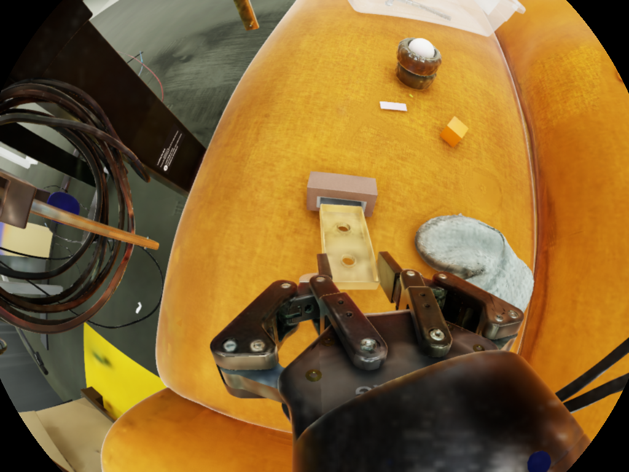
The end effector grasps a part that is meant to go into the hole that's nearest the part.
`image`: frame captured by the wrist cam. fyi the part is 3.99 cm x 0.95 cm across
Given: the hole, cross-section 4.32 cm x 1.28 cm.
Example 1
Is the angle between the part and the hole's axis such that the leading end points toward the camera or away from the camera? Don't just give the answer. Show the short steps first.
If it were straight, the part would be seen about 42° from end-on
It's seen about 38° from end-on
Its back end leans 42 - 38 = 4° toward the camera, so its leading end points away from the camera
Answer: Away

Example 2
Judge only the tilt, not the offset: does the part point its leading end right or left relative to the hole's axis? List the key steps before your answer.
Leading end at (340, 208)
50 mm back along its center line: (346, 247)
If it were straight, that would be at (338, 250)
The difference has a component of 8.5 px right
At about 1.24 px/mm, that's 8.5 / 1.24 = 6.9 mm
Its back end leans asin(6.9 / 50) = 8° that way, so its leading end points left
Answer: Left

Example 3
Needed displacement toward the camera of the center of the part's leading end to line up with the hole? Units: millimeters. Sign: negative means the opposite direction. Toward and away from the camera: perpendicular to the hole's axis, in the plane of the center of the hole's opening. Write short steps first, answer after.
Leading end at (340, 208), hole at (341, 204)
Gap along the axis ≈ 8.3 mm
Pushed straight in, it lands at (341, 203)
Its miss has a component of 1.3 px toward the camera
Scale that way ≈ 0.78 px/mm
Offset = 1.3 / 0.78 = 1.7 mm
Answer: -1.7

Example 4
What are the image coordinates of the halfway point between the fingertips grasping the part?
(350, 265)

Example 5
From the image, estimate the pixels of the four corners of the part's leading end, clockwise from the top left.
(320, 203), (361, 206), (359, 213), (319, 211)

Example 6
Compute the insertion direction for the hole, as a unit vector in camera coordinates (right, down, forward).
[0.12, -0.74, 0.66]

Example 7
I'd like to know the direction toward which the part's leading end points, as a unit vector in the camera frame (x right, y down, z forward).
[-0.02, -0.70, 0.71]
